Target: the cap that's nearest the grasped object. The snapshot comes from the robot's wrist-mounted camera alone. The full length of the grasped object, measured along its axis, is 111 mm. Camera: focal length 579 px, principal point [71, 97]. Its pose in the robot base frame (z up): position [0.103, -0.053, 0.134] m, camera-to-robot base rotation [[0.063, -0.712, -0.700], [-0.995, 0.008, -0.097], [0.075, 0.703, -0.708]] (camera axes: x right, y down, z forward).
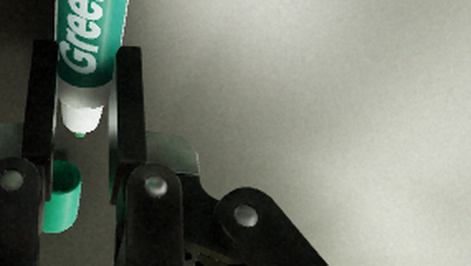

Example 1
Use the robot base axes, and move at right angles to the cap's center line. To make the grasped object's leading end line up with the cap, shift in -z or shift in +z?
-z

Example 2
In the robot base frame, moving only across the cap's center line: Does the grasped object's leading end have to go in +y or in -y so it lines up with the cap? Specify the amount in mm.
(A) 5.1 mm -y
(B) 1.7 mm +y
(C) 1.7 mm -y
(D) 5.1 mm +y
D

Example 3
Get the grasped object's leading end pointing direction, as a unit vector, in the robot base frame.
[-1.00, -0.02, -0.06]

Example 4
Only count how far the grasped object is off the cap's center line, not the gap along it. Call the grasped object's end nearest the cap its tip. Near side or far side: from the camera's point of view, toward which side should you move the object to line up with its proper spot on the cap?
Far side

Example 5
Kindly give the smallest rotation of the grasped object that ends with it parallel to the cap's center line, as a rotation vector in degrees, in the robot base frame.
[0, 3, -1]

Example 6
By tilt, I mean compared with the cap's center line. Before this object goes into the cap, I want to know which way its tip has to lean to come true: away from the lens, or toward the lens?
Toward the lens

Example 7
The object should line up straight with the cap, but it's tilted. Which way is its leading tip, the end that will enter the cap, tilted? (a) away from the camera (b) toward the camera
a

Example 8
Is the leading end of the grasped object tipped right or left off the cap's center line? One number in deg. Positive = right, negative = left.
1

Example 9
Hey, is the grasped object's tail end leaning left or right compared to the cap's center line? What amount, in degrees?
1° left
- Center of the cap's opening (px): [58, 176]
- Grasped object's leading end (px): [79, 133]
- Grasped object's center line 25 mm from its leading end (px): [84, 78]
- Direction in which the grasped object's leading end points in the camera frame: [-0.05, 0.67, 0.74]
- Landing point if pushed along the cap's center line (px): [73, 185]
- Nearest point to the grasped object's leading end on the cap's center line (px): [62, 124]
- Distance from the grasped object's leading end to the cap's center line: 6.5 mm
